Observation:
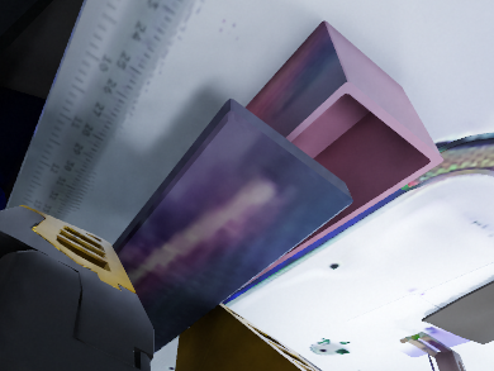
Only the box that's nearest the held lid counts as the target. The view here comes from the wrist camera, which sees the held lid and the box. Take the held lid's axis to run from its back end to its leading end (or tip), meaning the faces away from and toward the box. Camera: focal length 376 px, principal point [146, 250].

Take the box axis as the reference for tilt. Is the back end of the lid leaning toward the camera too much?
Yes
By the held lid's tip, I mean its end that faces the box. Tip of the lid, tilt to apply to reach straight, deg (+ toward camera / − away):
8.0°
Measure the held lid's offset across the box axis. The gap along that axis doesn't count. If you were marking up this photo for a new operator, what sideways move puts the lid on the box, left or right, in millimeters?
Right, 23.4 mm
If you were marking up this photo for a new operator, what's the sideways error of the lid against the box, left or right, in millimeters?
Left, 23.4 mm
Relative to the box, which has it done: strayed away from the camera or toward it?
away
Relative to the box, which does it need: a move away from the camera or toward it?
toward
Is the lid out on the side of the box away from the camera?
Yes
